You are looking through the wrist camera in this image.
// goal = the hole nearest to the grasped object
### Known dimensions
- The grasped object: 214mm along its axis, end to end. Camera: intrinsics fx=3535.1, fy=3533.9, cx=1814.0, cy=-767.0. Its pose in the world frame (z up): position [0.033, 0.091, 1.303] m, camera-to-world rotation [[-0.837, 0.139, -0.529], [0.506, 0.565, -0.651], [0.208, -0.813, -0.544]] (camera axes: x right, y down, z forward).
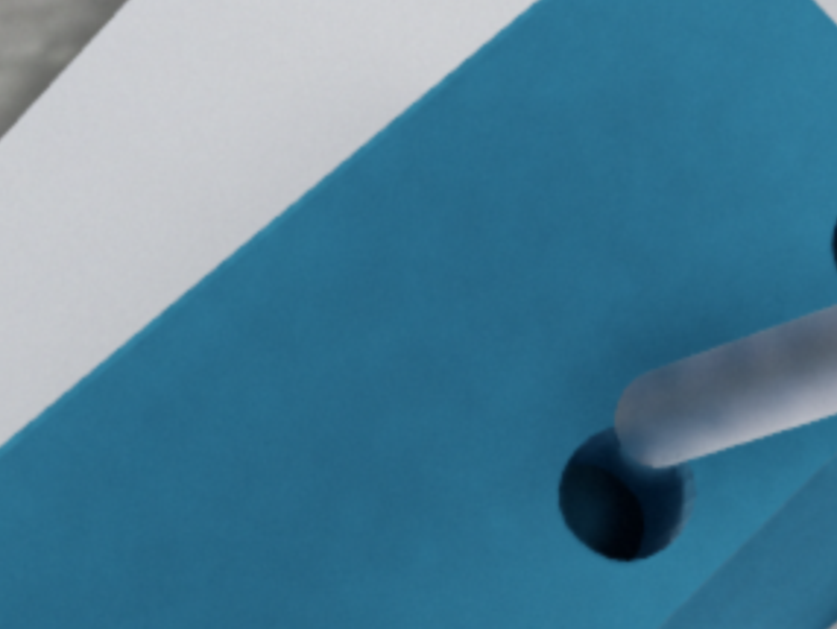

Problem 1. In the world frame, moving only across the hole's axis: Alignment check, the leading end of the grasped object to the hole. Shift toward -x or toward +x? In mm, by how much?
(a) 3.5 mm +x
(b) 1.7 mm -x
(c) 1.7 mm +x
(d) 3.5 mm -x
b
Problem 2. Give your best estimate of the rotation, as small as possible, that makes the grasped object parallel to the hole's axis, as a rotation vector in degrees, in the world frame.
[2, 11, -7]
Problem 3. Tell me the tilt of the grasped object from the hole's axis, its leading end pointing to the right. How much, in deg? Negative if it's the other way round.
-13
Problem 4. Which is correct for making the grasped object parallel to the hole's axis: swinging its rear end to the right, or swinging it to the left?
left
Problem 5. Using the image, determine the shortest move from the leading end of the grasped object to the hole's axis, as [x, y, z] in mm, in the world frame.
[-1.7, 1.9, -1.1]
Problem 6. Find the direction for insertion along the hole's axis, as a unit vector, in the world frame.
[0.00, -0.51, -0.86]
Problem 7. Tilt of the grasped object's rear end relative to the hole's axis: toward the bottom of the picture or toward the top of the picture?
up
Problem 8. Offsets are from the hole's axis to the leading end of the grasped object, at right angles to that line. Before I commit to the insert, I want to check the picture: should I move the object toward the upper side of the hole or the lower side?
Move it toward the lower side in the picture.
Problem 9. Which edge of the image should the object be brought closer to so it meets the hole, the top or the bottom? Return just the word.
bottom
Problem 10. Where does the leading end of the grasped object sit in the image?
(659, 418)
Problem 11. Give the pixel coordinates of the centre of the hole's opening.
(627, 492)
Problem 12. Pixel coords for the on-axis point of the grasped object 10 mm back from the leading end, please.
(725, 390)
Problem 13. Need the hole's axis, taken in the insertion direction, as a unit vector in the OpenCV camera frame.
[-0.44, 0.41, 0.80]
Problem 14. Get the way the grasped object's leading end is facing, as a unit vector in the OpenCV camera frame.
[-0.63, 0.40, 0.67]
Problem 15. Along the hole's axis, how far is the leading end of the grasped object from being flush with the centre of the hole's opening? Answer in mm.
Unclear when looking along the axis: roughly 6 to 35 mm. A side view would settle it.
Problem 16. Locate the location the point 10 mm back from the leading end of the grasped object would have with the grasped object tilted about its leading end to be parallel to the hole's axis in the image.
(687, 396)
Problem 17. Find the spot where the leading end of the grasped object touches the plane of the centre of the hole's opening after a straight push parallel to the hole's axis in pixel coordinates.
(595, 469)
